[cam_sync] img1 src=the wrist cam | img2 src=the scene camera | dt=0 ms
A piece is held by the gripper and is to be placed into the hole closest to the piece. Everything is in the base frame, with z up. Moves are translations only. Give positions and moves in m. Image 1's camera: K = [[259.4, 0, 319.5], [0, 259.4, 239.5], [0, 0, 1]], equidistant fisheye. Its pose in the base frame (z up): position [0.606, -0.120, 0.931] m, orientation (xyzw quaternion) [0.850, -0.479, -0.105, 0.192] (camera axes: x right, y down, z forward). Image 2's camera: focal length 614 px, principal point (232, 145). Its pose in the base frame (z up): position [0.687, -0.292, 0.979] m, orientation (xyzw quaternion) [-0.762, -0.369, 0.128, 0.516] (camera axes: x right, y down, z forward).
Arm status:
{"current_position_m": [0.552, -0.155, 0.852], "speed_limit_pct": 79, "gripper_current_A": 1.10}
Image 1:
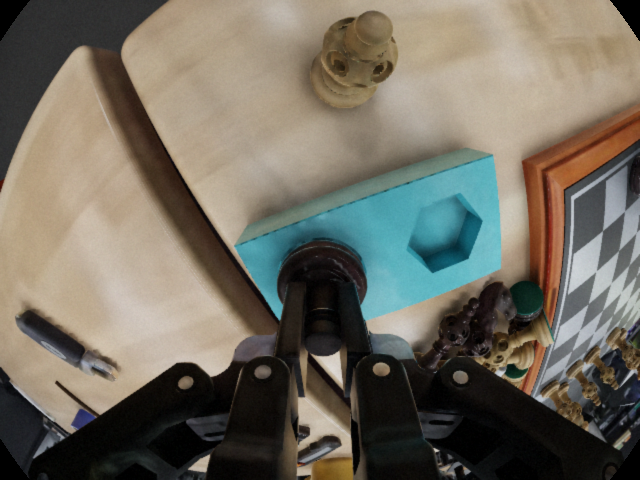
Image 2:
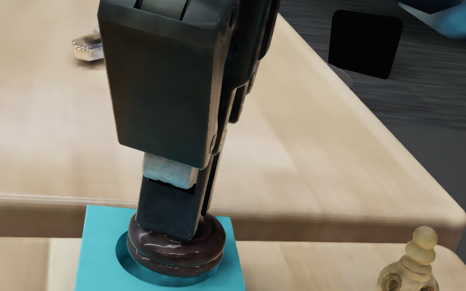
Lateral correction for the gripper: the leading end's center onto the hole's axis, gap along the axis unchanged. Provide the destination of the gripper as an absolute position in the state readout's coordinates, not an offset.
[0.550, -0.156, 0.852]
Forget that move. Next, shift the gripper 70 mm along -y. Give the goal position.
[0.552, -0.225, 0.852]
